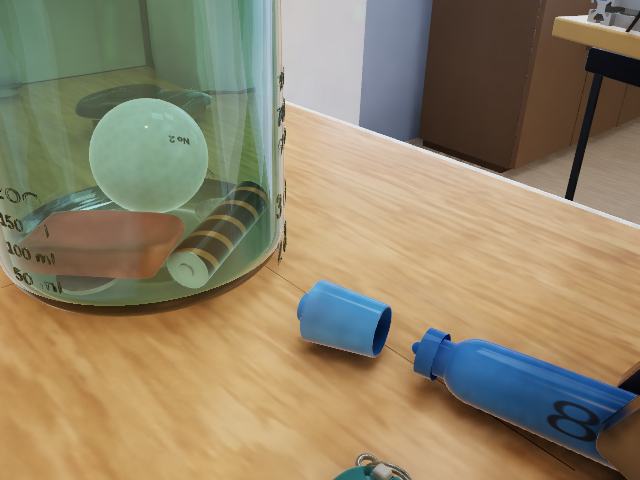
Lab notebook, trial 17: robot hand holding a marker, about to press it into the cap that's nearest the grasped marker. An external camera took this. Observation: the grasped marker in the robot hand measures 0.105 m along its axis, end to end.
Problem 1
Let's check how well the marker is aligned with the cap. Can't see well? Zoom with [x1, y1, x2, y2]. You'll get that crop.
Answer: [370, 230, 620, 480]
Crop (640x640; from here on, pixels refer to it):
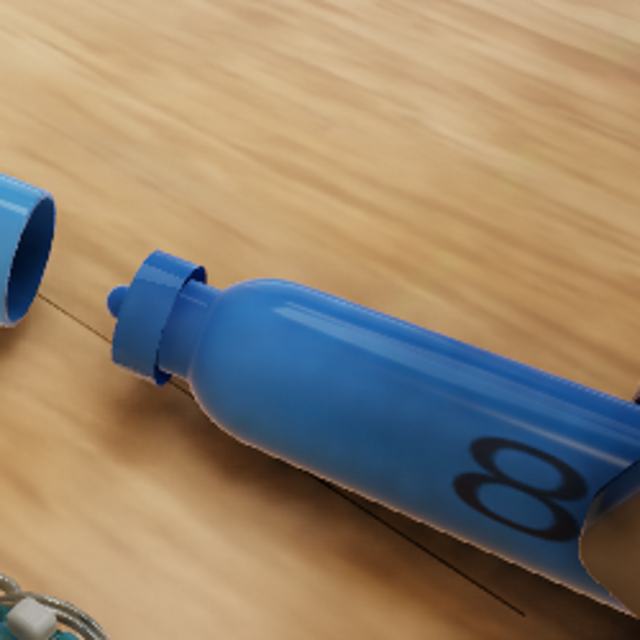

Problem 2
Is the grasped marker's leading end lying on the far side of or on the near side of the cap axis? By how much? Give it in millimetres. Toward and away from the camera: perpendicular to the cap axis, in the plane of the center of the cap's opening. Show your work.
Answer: Leading end at [107, 296], cap at [31, 259]
Gap along the axis ≈ 9.5 mm
Pushed straight in, it lands at [23, 269]
Its miss has a component of 4.1 px to the near side
Scale that way ≈ 2.42 px/mm
Offset = 4.1 / 2.42 = 1.7 mm
Answer: near side, 1.7 mm

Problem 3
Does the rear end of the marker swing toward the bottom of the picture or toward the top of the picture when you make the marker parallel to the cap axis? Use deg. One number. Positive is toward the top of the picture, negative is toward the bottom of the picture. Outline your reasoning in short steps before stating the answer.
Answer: Leading end at [107, 296]
30 mm back along its center line: [391, 410]
If it were straight, that would be at [399, 389]
The difference has a component of 21.6 px toward the bottom of the picture
At about 10.41 px/mm, that's 21.6 / 10.41 = 2.1 mm
Its rear end leans asin(2.1 / 30) = 4° that way, so its leading end points toward the top of the picture
Answer: 4

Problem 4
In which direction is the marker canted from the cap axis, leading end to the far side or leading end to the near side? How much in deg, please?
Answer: far side, 4 degrees
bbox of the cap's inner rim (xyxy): [5, 197, 55, 322]
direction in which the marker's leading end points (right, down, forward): [-0.84, -0.28, 0.47]
